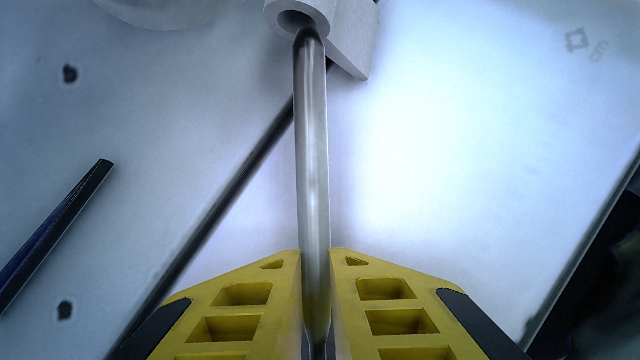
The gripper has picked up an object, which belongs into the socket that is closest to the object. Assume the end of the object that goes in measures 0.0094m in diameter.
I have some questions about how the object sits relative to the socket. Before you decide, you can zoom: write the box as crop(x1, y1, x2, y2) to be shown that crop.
crop(220, 0, 380, 160)
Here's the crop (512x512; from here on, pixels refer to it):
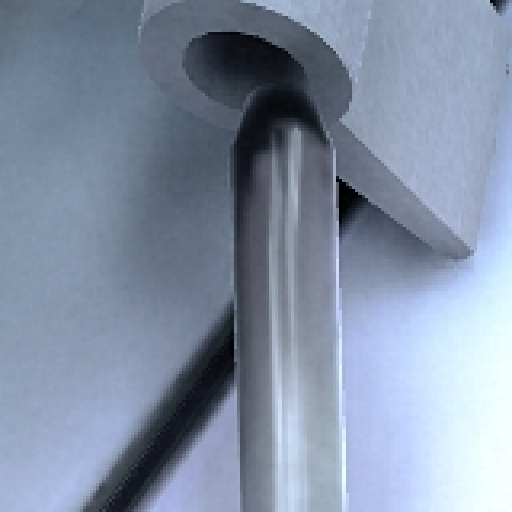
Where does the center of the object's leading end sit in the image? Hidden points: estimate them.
(280, 98)
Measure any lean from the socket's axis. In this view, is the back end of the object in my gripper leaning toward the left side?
No
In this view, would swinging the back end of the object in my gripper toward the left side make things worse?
No
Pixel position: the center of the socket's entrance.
(245, 75)
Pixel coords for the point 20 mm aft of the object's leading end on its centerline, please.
(287, 322)
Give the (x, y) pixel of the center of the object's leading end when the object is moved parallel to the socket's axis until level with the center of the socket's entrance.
(283, 82)
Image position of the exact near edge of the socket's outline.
(253, 34)
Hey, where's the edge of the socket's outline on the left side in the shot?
(180, 57)
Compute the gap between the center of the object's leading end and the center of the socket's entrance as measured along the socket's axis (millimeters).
2
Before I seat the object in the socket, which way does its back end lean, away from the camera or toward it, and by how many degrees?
Away from the camera, by 6.7 degrees.
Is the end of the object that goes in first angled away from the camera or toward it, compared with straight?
toward
